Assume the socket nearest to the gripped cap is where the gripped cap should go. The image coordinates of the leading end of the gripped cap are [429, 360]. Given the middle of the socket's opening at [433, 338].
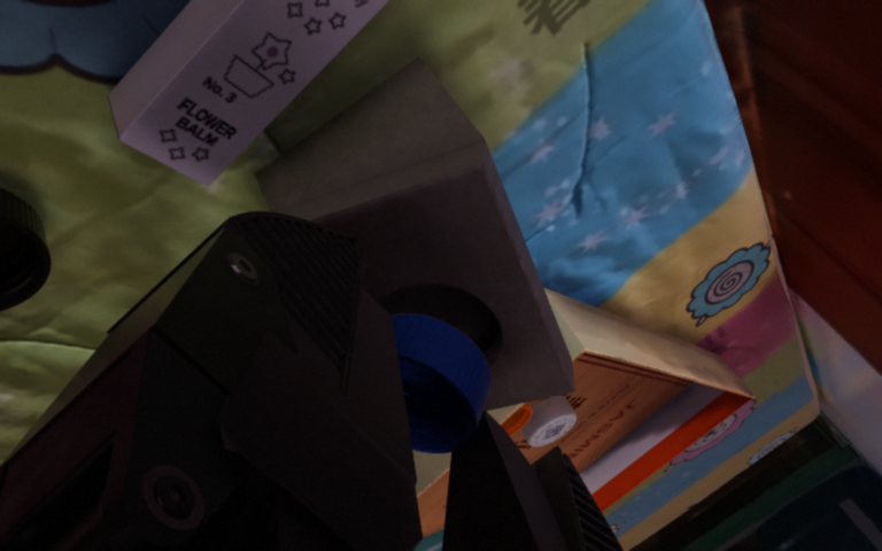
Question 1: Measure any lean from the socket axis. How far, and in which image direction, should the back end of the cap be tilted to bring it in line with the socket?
14° to the right

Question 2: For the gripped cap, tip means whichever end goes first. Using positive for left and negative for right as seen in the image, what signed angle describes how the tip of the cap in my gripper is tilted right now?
-14°

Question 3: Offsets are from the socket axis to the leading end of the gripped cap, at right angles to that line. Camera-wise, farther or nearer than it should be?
Nearer

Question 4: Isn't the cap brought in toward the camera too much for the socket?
Yes

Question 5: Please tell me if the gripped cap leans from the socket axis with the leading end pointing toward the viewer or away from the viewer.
Toward

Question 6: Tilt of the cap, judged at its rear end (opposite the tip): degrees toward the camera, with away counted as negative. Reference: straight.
-7°
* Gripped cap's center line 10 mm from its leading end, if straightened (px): [424, 391]
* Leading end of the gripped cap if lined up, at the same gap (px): [429, 367]
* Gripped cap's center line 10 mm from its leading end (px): [413, 392]
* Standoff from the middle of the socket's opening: 10.3 mm
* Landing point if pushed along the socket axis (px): [433, 331]
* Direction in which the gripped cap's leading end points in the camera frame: [0.34, -0.61, 0.71]
